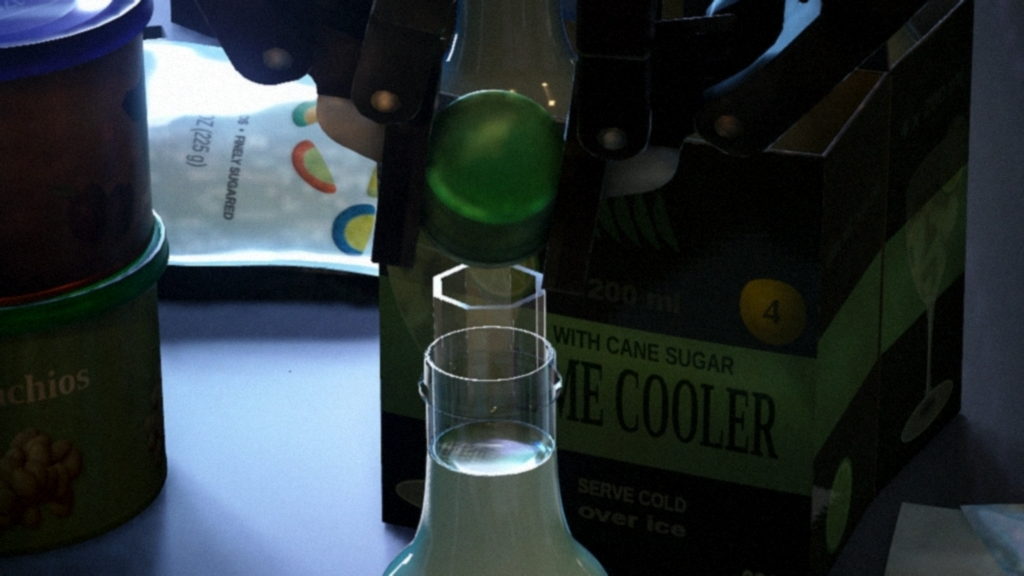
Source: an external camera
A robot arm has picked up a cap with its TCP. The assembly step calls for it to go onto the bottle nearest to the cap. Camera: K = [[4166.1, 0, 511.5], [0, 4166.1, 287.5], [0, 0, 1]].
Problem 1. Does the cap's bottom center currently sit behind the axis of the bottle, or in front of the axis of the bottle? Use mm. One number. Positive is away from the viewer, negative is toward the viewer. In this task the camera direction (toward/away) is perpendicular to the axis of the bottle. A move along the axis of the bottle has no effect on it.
0
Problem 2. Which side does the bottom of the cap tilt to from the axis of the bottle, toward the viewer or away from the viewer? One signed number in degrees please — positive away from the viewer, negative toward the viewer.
42
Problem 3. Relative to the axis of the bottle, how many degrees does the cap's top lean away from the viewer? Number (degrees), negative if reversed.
-42
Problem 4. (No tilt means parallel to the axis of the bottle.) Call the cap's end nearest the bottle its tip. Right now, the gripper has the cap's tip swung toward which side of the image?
Left
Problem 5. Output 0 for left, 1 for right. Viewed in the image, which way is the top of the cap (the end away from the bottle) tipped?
1
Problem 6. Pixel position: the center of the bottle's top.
[488, 285]
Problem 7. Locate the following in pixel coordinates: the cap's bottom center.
[488, 202]
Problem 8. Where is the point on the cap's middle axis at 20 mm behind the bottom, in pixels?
[495, 153]
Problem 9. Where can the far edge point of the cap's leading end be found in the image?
[491, 134]
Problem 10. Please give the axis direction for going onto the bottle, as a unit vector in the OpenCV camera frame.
[0.01, 0.91, 0.42]
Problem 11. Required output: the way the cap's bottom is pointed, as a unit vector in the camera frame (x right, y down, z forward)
[-0.06, 0.39, 0.92]
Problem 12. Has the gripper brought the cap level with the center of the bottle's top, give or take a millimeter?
no
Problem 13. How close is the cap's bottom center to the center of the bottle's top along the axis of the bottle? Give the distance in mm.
16 mm
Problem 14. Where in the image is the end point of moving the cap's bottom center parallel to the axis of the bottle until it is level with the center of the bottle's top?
[489, 285]
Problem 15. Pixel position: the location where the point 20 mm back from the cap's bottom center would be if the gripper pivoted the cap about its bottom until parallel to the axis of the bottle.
[486, 94]
